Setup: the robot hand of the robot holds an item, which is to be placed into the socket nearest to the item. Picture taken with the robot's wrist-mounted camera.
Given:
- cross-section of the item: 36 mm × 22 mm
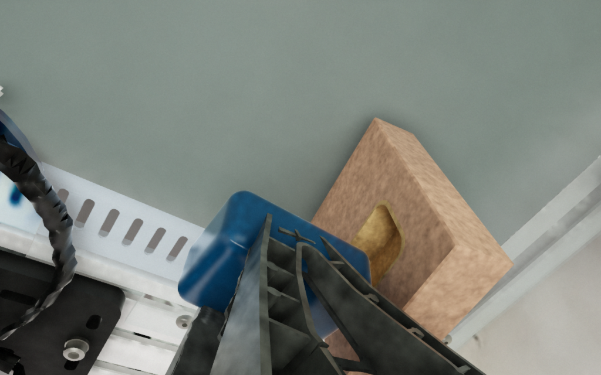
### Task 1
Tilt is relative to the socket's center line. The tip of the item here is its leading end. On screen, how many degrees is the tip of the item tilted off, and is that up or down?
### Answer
9°, down
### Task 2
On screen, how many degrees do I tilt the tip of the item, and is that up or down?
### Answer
9°, up
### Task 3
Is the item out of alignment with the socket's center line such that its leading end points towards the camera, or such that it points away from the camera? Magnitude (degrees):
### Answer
1° away
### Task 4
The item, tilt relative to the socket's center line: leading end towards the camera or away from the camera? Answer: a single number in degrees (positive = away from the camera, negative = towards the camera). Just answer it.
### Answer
1
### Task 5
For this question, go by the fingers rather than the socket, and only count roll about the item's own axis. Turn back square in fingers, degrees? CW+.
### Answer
-11°
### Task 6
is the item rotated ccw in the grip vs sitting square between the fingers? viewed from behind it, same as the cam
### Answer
no
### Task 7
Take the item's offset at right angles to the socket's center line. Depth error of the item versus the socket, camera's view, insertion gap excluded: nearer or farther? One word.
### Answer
nearer
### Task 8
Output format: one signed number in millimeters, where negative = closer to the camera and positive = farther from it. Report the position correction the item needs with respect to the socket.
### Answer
3.0
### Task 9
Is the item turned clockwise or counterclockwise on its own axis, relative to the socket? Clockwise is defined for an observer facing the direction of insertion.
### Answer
clockwise
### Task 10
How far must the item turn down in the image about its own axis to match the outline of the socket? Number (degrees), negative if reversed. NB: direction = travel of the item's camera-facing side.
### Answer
-11
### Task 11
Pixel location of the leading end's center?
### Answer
(341, 304)
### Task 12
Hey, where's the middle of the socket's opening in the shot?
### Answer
(362, 262)
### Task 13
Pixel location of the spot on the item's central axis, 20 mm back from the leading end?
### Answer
(290, 280)
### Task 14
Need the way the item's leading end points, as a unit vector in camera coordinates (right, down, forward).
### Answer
[0.83, 0.46, 0.32]
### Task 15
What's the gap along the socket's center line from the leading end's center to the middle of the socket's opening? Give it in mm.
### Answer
5.6 mm
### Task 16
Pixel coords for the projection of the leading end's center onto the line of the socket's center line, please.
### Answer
(348, 258)
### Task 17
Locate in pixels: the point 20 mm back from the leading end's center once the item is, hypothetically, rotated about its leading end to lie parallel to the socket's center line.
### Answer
(286, 290)
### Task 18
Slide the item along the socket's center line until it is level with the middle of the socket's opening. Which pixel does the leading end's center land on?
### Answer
(356, 308)
